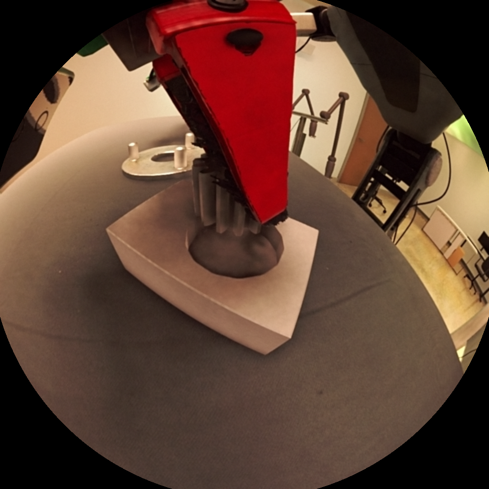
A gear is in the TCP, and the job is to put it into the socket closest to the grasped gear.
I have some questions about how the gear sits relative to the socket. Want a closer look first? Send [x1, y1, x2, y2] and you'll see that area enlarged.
[110, 100, 310, 300]
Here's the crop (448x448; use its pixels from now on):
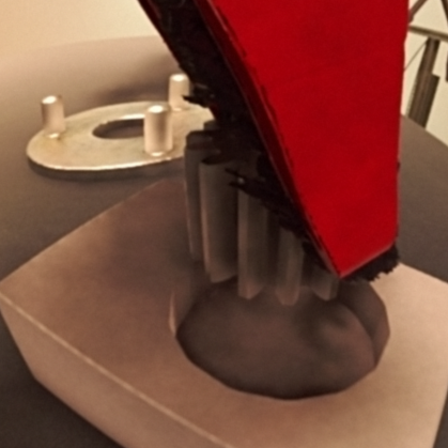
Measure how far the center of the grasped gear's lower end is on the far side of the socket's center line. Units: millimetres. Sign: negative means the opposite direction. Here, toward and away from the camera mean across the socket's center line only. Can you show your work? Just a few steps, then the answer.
Lower end at (283, 242), socket at (282, 305)
Gap along the axis ≈ 2.5 mm
Pushed straight in, it lands at (282, 250)
Its miss has a component of 53.9 px away from the camera
Scale that way ≈ 2.86 px/mm
Offset = 53.9 / 2.86 = 18.8 mm
=> 18.8
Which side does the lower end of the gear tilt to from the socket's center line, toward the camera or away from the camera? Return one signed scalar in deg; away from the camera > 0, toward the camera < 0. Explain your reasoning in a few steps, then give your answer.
If it were straight, the gear would be seen about 57° from end-on
It's seen about 55° from end-on
Its tail end leans 57 - 55 = 2° toward the camera, so its lower end points away from the camera
=> 2
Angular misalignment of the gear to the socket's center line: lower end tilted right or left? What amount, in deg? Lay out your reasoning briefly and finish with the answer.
Lower end at (283, 242)
10 mm back along its center line: (286, 204)
If it were straight, that would be at (289, 203)
The difference has a component of 2.3 px left
At about 4.66 px/mm, that's 2.3 / 4.66 = 0.5 mm
Its tail end leans asin(0.5 / 10) = 3° that way, so its lower end points right
=> right, 3°
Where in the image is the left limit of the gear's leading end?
(193, 234)
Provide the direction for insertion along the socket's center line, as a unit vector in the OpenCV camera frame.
[-0.15, 0.70, 0.70]
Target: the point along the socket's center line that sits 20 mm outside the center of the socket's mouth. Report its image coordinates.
(295, 217)
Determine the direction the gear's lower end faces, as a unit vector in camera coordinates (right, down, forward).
[-0.10, 0.69, 0.72]
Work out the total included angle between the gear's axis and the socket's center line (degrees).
3°
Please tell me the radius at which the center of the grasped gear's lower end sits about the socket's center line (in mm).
18.9 mm
